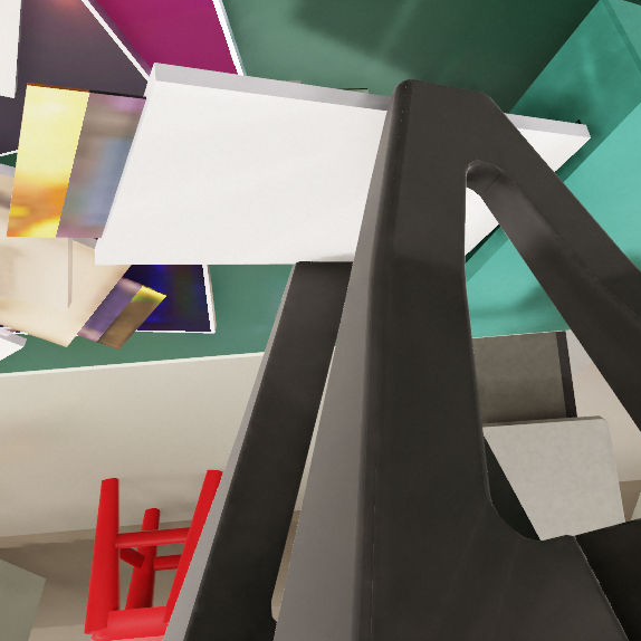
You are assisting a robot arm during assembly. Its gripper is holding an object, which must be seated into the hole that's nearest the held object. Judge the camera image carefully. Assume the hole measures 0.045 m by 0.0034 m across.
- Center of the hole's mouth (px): [511, 203]
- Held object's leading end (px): [515, 201]
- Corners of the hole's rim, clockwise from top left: [579, 118], [586, 134], [456, 273], [451, 259]
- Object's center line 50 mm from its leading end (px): [228, 184]
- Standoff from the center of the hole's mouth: 1.5 mm
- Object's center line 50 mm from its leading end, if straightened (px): [229, 184]
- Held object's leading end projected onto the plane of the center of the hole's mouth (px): [521, 201]
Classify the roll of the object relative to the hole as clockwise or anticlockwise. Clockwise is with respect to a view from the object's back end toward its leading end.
Clockwise
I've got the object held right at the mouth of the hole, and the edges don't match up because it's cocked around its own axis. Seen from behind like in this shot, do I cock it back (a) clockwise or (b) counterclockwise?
b
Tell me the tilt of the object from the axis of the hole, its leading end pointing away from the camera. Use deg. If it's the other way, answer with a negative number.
-1
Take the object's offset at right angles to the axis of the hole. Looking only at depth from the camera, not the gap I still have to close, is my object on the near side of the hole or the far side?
It's on the near side.
